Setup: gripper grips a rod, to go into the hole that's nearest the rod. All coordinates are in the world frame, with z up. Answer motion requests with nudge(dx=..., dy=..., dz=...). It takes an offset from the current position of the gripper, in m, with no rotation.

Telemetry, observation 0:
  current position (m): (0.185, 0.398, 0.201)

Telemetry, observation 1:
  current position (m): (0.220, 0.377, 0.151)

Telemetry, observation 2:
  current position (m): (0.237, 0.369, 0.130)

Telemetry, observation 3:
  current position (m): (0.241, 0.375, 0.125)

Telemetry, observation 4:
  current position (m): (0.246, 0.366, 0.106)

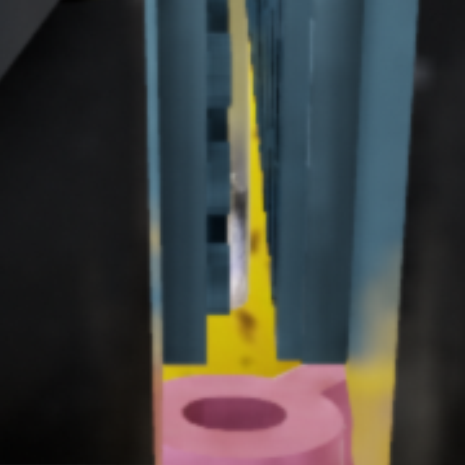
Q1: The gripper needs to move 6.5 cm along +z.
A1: nudge(dx=0.000, dy=0.000, dz=0.065)
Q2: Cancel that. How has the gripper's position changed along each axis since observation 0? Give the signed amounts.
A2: (0.061, -0.032, -0.095)
